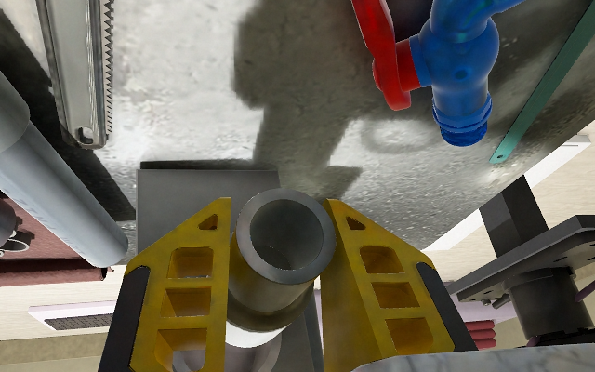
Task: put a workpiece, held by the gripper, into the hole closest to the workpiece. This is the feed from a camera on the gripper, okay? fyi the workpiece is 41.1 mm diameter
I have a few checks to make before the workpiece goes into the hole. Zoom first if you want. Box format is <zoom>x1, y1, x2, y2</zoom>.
<zoom>100, 132, 340, 372</zoom>
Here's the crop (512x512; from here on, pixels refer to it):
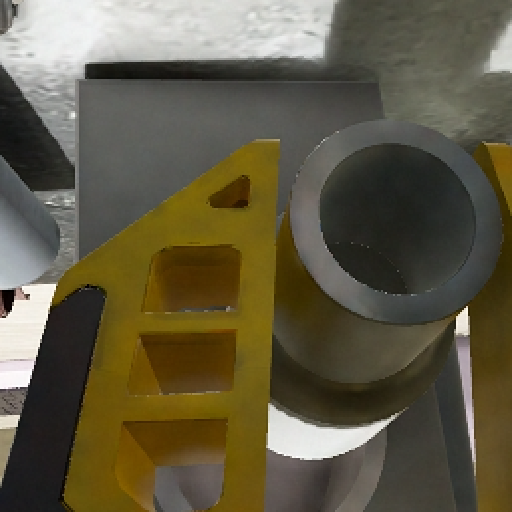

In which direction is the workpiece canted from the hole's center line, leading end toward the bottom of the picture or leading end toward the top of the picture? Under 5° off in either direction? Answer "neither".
neither

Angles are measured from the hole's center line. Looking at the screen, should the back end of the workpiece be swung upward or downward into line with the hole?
upward

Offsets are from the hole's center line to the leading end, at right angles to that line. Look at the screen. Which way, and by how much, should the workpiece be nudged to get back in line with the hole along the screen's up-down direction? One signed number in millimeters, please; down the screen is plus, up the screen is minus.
+15.0 mm

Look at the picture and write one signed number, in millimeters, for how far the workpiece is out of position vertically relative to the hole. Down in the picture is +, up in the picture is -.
-15.0 mm

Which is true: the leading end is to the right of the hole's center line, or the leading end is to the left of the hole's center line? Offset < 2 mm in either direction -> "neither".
right

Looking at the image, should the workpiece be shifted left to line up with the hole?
Yes

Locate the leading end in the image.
(313, 360)

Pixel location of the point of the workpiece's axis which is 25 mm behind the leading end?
(331, 330)

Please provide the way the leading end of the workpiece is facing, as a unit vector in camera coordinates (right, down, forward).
[-0.24, 0.48, 0.84]

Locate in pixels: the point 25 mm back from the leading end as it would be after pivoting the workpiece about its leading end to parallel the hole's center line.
(338, 326)

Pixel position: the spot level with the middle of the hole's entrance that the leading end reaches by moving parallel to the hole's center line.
(311, 362)
